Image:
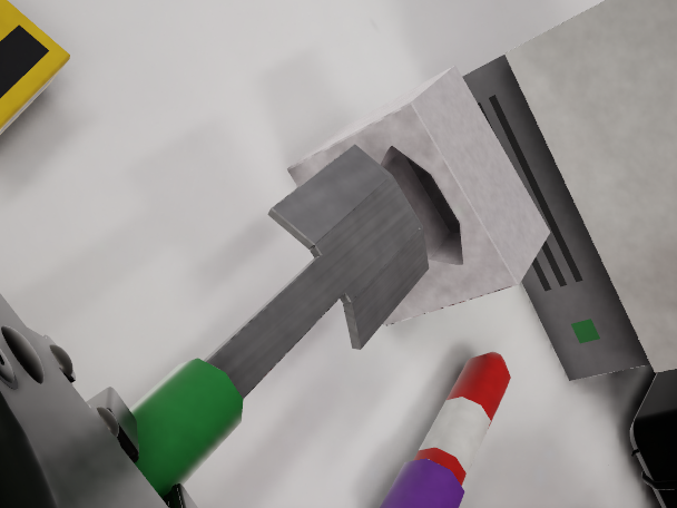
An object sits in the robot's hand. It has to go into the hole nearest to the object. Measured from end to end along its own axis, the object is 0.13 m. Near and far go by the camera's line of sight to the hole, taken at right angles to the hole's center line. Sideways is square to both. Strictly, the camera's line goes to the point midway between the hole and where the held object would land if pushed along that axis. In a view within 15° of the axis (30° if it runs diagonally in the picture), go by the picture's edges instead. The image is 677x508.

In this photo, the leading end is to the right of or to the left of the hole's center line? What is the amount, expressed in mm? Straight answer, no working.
left, 6.7 mm
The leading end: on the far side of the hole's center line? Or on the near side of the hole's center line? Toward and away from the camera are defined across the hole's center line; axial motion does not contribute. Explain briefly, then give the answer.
Leading end at (388, 208), hole at (423, 208)
Gap along the axis ≈ 22.1 mm
Pushed straight in, it lands at (422, 173)
Its miss has a component of 24.6 px to the near side
Scale that way ≈ 2.93 px/mm
Offset = 24.6 / 2.93 = 8.4 mm
Final answer: near side
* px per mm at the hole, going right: 3.5
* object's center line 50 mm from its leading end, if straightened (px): (286, 313)
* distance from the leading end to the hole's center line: 10.7 mm
